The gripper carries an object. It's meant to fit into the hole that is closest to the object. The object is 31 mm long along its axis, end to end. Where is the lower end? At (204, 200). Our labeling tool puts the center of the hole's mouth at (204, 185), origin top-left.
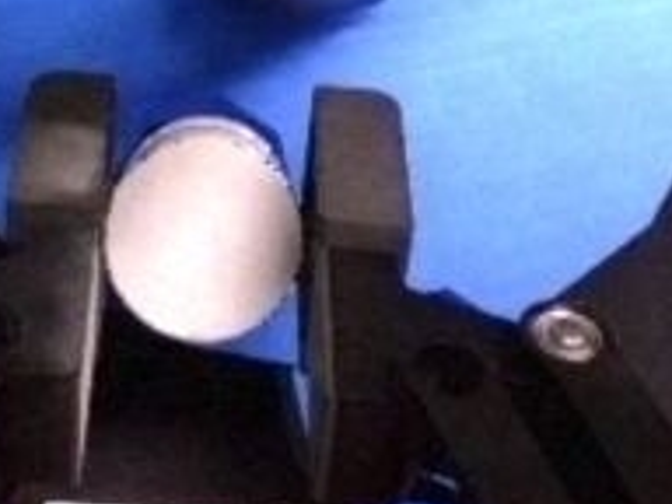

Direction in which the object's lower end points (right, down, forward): [0.02, 0.08, 1.00]
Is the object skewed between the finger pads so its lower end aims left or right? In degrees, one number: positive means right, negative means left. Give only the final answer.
1
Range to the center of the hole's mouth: 18.6 cm
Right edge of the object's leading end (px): (287, 201)
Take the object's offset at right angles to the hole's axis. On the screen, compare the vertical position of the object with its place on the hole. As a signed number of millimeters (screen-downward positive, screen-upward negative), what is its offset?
+1.8 mm
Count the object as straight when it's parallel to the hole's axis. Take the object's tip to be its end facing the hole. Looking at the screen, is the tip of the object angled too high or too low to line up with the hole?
Too high
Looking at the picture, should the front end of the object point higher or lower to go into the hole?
lower
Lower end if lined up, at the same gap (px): (205, 183)
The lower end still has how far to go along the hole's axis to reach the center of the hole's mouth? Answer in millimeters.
Unclear when looking along the axis: about 0 to 7 mm. A side view would settle it.
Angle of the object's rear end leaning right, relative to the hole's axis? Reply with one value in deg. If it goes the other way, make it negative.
-3
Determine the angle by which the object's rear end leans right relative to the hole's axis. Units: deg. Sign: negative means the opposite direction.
-3
